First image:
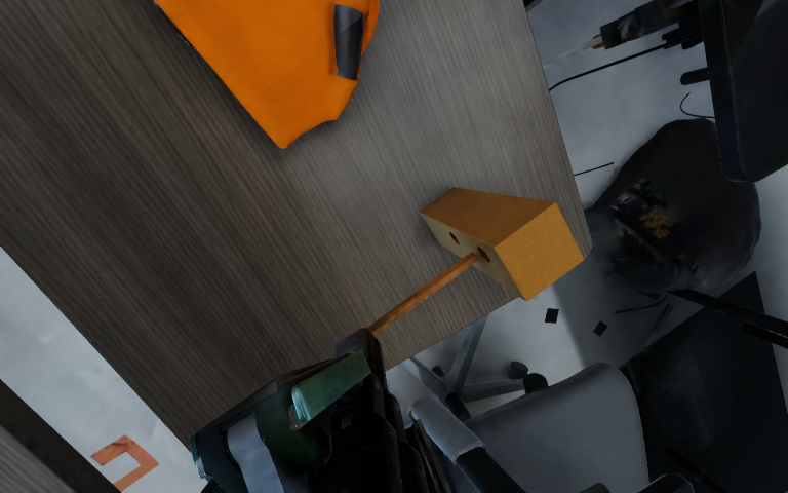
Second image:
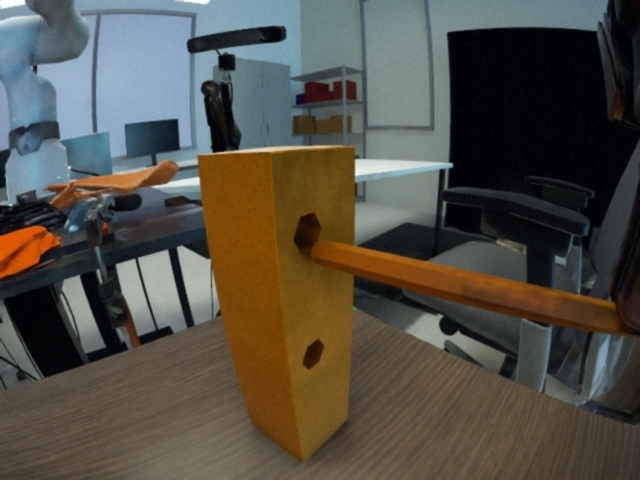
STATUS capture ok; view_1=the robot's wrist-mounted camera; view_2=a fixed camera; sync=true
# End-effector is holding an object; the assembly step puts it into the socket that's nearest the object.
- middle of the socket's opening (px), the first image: (483, 254)
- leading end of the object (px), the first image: (475, 255)
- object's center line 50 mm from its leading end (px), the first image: (408, 305)
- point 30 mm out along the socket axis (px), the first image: (442, 284)
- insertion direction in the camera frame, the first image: [0.81, -0.59, 0.02]
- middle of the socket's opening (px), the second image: (308, 233)
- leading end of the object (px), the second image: (317, 250)
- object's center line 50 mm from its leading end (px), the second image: (497, 292)
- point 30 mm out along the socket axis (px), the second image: (403, 257)
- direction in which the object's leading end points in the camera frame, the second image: [-0.75, -0.15, 0.64]
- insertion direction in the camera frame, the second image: [-0.77, -0.20, 0.60]
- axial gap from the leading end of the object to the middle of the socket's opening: 3 mm
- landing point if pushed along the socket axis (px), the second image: (308, 248)
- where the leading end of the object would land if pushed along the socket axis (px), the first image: (480, 252)
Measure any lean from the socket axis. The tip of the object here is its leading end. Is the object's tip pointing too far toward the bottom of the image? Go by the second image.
Yes
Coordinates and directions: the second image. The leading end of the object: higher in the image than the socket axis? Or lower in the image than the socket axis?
lower
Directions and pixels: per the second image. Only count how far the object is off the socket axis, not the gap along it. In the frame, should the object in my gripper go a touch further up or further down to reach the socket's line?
up
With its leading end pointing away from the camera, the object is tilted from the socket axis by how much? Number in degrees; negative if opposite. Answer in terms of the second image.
3
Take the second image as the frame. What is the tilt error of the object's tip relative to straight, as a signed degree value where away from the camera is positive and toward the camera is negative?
+3°
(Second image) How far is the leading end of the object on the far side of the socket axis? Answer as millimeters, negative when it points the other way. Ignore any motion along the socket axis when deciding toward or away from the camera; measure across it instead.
2
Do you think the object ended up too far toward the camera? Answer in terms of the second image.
No
